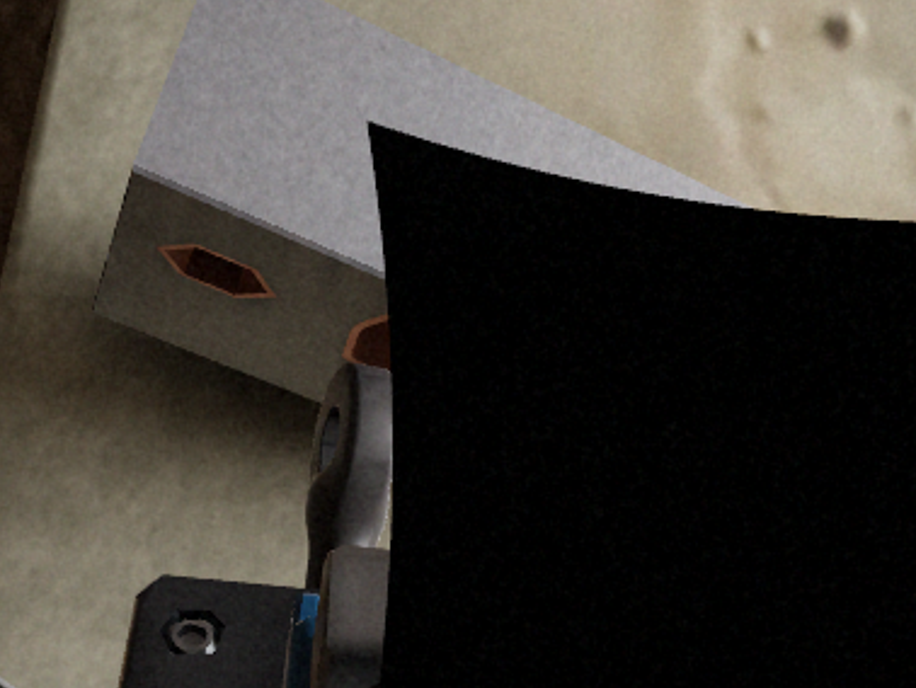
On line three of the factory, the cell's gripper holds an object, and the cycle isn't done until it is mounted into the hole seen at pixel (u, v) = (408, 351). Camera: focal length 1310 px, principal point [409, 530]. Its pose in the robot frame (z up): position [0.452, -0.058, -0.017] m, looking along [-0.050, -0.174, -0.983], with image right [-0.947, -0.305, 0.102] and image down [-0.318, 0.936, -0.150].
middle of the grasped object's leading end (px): [363, 366]
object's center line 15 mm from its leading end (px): [350, 493]
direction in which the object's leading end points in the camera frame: [0.10, -0.99, 0.09]
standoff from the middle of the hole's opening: 6.4 mm
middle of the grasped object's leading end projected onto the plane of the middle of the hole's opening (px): [380, 316]
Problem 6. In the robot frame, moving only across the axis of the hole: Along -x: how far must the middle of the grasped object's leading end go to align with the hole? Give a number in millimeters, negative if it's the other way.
4.4
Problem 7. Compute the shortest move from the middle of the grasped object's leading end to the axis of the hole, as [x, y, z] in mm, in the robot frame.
[-4.4, 0.0, -9.5]
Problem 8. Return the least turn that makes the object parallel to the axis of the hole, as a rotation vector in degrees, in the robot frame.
[4, 0, -12]
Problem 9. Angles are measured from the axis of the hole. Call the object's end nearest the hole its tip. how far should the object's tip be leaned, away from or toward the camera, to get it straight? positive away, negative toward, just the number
+3.7°
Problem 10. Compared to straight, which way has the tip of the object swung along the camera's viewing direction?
Toward the camera
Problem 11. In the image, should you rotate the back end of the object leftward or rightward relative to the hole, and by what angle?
Leftward, 12.5°
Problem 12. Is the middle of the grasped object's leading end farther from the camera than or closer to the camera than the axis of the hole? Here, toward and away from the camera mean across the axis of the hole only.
closer
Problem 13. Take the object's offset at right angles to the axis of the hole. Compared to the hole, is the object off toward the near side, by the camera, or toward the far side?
Toward the near side, 9.5 mm.
